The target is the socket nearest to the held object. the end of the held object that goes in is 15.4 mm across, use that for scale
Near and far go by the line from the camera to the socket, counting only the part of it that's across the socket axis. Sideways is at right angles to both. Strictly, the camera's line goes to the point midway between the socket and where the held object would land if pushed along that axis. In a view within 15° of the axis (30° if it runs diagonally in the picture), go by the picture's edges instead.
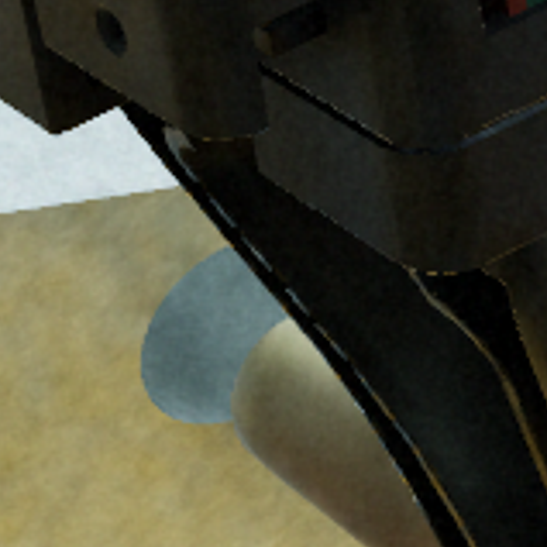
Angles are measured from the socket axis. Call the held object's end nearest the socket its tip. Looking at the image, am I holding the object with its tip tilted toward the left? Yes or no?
Yes
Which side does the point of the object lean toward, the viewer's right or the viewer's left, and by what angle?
The viewer's left, 10°
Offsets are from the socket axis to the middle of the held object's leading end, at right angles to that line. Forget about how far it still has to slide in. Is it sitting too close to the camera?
No
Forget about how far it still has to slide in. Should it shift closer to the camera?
Yes
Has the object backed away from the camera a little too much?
Yes
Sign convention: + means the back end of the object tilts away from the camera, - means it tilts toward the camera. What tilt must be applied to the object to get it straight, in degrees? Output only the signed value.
+7
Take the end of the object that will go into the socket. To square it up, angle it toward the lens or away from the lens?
Toward the lens
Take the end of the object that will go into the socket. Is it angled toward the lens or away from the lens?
Away from the lens
